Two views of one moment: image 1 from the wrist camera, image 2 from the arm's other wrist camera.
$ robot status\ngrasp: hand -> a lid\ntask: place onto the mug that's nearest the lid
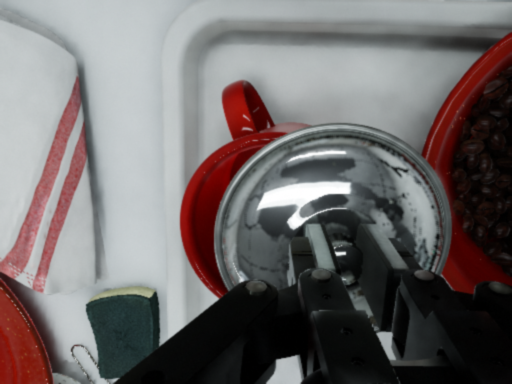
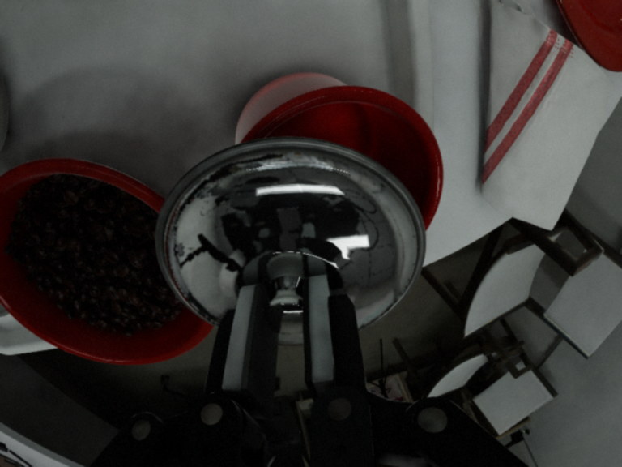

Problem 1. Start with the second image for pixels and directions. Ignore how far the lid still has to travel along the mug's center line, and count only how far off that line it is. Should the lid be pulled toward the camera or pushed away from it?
pulled
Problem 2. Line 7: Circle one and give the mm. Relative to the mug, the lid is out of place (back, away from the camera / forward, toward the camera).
Back, away from the camera, 2.3 mm
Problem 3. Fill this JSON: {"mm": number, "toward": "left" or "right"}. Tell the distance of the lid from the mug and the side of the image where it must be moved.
{"mm": 25.4, "toward": "right"}
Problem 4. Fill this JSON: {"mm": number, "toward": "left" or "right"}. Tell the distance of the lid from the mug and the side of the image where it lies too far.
{"mm": 25.4, "toward": "left"}
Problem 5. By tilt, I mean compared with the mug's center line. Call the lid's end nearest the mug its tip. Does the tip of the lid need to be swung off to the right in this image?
No.
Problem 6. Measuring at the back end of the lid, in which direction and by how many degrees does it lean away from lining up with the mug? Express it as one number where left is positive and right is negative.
+10.3°
